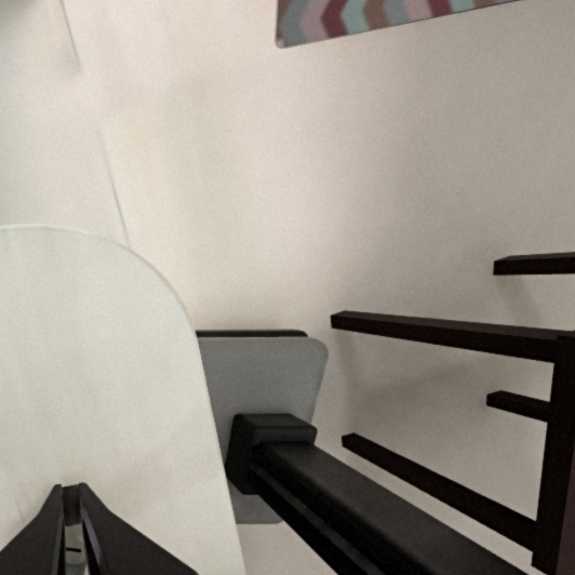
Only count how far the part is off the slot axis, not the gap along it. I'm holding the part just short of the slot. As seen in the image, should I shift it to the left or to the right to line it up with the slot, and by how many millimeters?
To the right, 1.6 mm
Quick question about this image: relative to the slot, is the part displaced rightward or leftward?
It's displaced leftward.
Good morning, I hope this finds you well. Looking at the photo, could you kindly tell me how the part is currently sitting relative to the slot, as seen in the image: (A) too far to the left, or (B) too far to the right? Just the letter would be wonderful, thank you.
A
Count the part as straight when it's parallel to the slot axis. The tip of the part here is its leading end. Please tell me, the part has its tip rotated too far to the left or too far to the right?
Too far to the right.
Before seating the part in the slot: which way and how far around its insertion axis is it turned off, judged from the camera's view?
counterclockwise 9°
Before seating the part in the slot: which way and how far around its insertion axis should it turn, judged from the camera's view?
clockwise 9°
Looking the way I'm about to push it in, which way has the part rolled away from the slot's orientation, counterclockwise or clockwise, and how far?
Counterclockwise, 9°.
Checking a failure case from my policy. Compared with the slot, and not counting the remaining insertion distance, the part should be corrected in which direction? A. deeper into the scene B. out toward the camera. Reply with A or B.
A
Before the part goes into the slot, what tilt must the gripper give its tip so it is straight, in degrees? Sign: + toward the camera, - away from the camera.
+5°
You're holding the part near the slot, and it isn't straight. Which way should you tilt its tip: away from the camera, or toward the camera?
toward
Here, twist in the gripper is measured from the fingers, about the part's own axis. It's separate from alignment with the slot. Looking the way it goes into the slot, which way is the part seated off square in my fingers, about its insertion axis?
Counterclockwise
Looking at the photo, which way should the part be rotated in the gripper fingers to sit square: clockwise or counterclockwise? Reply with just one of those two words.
clockwise
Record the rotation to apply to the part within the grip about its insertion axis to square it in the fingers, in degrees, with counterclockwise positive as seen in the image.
-9°
